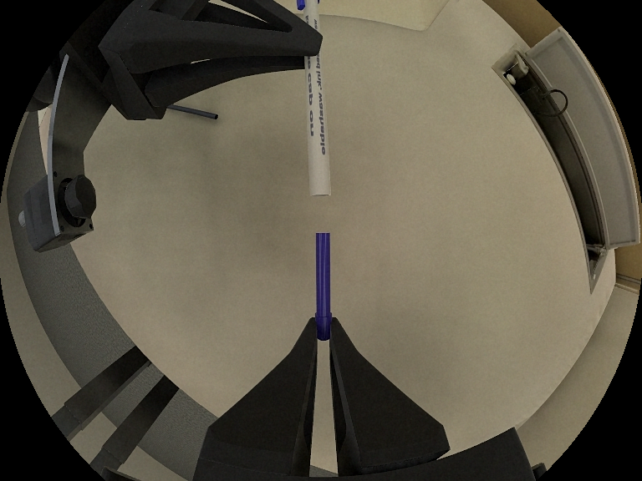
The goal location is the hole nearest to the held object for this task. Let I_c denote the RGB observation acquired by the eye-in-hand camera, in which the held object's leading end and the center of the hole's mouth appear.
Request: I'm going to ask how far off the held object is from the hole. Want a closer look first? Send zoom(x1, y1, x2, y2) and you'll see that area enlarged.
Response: zoom(260, 170, 420, 330)
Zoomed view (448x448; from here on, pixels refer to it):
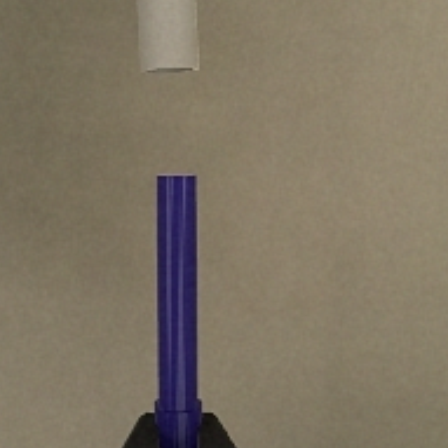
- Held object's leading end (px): [176, 175]
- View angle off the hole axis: 85°
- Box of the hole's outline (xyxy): [145, 67, 194, 72]
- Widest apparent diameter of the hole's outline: 49 px
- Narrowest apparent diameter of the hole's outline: 4 px
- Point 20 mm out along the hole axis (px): [176, 213]
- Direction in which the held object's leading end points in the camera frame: [-0.01, -1.00, -0.09]
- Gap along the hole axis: 15 mm
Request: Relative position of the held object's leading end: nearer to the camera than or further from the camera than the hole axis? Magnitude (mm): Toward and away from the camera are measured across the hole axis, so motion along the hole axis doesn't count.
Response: Hard to tell from this view: somewhere between 3 mm further and 18 mm further. A closer look or another angle would help.
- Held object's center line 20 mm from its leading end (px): [177, 305]
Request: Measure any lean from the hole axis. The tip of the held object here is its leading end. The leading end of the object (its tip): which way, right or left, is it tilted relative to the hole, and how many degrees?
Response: Right, 2°
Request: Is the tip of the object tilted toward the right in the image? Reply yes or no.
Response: yes
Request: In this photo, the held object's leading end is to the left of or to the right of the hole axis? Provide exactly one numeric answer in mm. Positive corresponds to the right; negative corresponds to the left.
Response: 0
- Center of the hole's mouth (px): [169, 70]
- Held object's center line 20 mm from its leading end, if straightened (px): [182, 304]
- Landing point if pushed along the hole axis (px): [171, 73]
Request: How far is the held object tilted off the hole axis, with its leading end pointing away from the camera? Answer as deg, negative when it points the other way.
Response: 1
